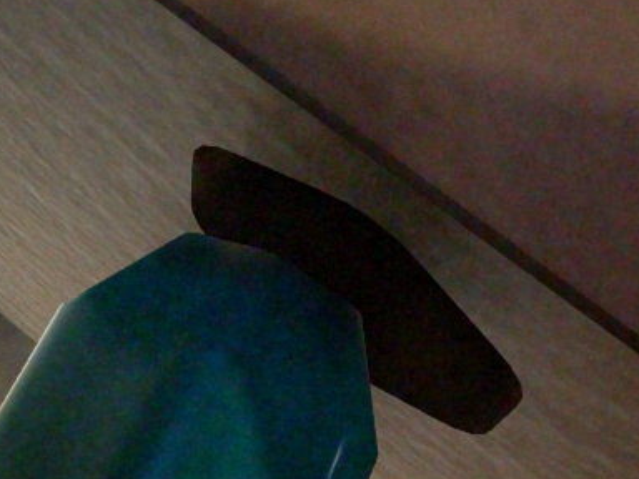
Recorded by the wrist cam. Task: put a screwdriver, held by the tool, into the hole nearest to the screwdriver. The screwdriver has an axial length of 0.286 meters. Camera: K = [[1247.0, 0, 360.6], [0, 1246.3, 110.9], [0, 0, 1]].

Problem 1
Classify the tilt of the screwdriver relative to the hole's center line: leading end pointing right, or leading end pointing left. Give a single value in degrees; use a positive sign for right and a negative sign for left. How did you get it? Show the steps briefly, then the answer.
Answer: Leading end at (276, 272)
10 mm back along its center line: (201, 426)
If it were straight, that would be at (167, 404)
The difference has a component of 40.5 px right
At about 17.76 px/mm, that's 40.5 / 17.76 = 2.3 mm
Its back end leans asin(2.3 / 10) = 13° that way, so its leading end points left
So: -13

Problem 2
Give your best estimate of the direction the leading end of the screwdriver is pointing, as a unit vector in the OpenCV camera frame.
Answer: [0.40, -0.81, 0.42]

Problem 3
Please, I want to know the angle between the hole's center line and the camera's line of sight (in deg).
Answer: 71

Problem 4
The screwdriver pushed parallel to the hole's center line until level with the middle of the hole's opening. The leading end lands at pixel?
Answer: (292, 253)

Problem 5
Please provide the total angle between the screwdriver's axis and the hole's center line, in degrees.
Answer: 13
